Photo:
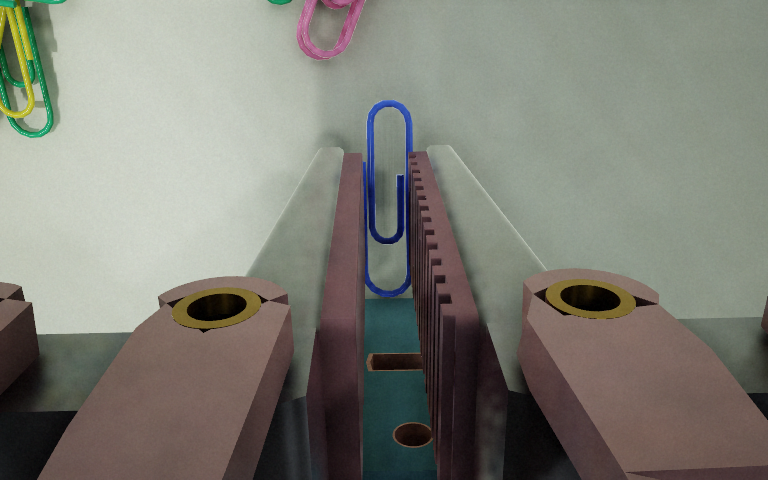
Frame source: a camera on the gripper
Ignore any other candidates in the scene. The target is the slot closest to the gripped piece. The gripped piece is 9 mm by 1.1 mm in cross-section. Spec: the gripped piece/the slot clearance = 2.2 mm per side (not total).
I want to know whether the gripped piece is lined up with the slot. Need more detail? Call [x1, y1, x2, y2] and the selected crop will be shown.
[190, 70, 530, 410]
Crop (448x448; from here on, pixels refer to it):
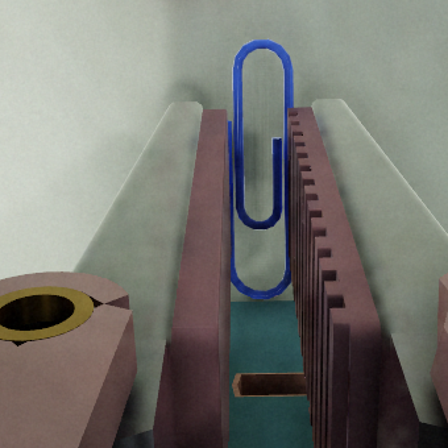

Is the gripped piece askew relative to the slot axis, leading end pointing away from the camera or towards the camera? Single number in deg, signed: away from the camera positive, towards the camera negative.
-3

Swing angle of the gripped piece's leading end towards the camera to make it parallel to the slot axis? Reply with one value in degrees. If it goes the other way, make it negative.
-3

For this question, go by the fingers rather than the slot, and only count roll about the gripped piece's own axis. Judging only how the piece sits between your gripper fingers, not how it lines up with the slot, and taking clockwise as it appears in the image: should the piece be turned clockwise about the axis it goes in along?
No

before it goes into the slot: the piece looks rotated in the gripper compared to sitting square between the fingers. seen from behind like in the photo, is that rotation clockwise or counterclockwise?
clockwise

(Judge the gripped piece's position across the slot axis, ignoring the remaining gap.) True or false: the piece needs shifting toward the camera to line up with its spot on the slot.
True

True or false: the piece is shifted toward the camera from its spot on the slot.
False

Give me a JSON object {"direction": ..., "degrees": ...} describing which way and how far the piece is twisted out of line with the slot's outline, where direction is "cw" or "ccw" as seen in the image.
{"direction": "cw", "degrees": 9}

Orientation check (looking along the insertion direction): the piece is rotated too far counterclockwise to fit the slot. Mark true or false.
False

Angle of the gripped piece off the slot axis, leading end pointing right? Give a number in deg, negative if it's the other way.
0

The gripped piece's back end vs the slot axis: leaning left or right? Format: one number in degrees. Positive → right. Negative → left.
0
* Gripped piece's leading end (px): [260, 299]
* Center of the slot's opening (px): [287, 384]
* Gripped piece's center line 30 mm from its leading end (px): [256, 69]
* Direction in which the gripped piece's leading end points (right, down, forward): [0.02, 0.96, 0.28]
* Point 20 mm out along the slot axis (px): [286, 244]
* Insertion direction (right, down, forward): [0.02, 0.94, 0.34]
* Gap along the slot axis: 0.011 m
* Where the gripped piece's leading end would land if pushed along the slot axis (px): [262, 374]
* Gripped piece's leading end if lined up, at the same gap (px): [287, 307]
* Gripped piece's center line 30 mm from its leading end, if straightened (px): [256, 71]
